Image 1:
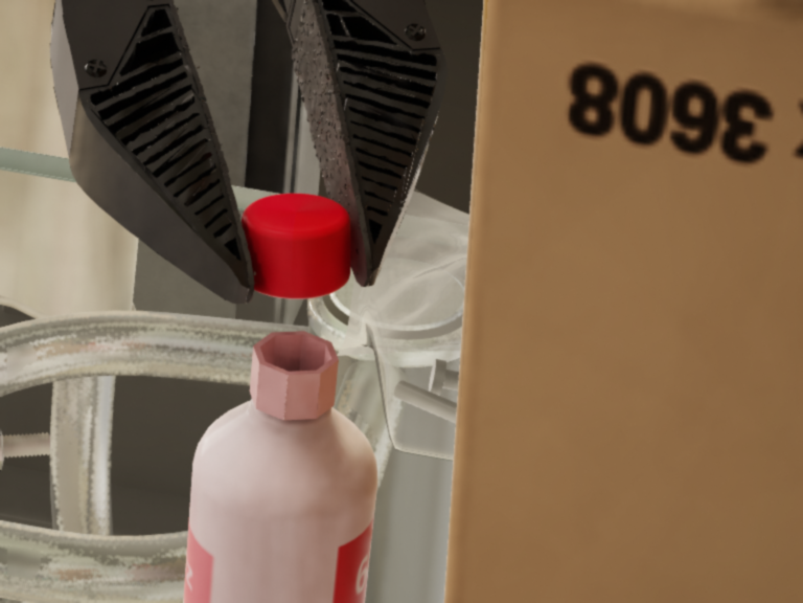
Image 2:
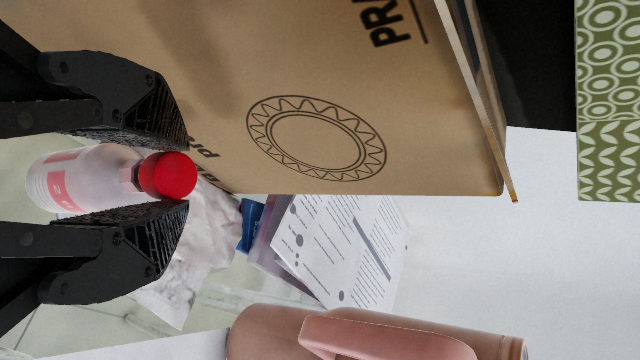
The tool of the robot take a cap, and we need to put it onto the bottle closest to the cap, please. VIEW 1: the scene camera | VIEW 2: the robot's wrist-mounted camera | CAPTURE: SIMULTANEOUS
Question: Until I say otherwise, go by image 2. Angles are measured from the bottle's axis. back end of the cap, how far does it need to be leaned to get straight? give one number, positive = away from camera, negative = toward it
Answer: +6°
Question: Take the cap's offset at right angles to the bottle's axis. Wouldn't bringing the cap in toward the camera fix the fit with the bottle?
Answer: No
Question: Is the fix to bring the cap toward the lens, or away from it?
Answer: Away from the lens, 3.2 mm.
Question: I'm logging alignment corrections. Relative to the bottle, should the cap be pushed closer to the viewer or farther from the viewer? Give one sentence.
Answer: It should be pushed farther from the viewer.
